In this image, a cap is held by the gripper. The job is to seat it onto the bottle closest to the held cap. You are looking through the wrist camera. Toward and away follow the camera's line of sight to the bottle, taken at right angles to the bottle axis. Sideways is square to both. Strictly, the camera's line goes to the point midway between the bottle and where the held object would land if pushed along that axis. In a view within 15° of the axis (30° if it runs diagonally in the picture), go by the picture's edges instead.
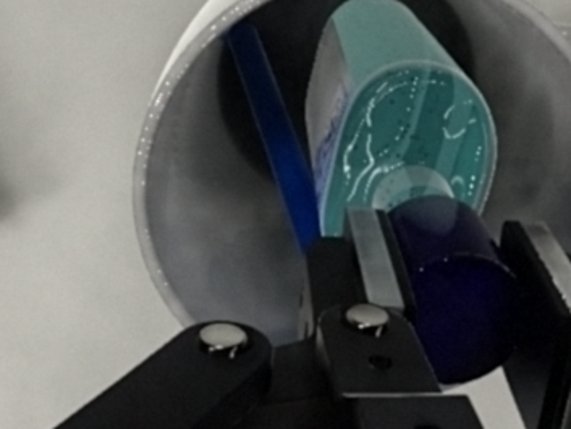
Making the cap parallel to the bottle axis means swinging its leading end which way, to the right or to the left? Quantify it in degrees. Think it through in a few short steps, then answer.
Leading end at (429, 252)
20 mm back along its center line: (449, 304)
If it were straight, that would be at (447, 305)
The difference has a component of 1.8 px to the right
At about 6.24 px/mm, that's 1.8 / 6.24 = 0.3 mm
Its tail end leans asin(0.3 / 20) = 1° that way, so its leading end points to the left
=> Right, 1 deg

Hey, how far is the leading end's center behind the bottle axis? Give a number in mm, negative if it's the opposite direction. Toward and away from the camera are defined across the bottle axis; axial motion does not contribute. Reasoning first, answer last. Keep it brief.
Leading end at (429, 252), bottle at (414, 205)
Gap along the axis ≈ 12.5 mm
Pushed straight on, it lands at (419, 224)
Its miss has a component of 20.2 px away from the viewer
Scale that way ≈ 4.86 px/mm
Offset = 20.2 / 4.86 = 4.2 mm
=> 4.2

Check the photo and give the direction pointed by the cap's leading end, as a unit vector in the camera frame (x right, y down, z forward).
[0.01, -0.46, 0.89]
